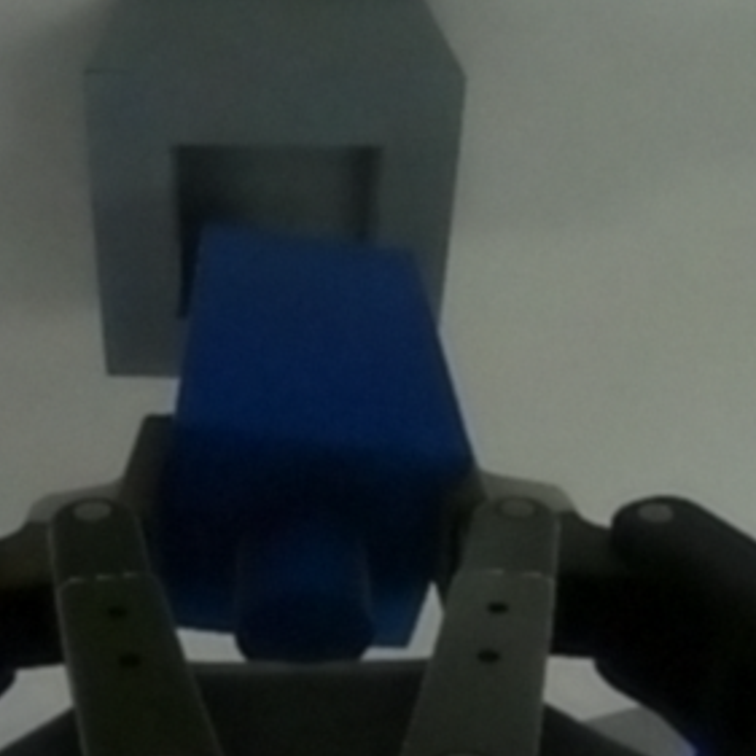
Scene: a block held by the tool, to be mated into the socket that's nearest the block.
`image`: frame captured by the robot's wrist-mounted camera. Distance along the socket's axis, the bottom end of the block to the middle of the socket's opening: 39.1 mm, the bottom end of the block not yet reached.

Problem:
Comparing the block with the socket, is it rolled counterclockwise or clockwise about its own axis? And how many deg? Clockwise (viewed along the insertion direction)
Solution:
clockwise, 8°

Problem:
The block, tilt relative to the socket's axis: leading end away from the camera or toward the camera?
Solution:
away

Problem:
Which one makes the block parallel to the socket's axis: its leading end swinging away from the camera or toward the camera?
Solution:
toward

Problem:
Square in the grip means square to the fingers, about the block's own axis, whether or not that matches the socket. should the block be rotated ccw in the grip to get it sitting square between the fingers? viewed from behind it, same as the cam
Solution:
yes

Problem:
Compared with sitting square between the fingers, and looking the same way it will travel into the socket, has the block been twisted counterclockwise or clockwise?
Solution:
clockwise

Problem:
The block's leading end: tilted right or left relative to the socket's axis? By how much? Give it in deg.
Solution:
right, 1°

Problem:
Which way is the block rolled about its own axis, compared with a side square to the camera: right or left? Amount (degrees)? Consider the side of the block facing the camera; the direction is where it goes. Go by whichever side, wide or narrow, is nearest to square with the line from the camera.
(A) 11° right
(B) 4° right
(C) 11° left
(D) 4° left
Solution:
A
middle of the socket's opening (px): (275, 237)
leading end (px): (294, 328)
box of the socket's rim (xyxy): [169, 144, 383, 320]
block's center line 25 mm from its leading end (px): (296, 393)
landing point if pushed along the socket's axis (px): (288, 236)
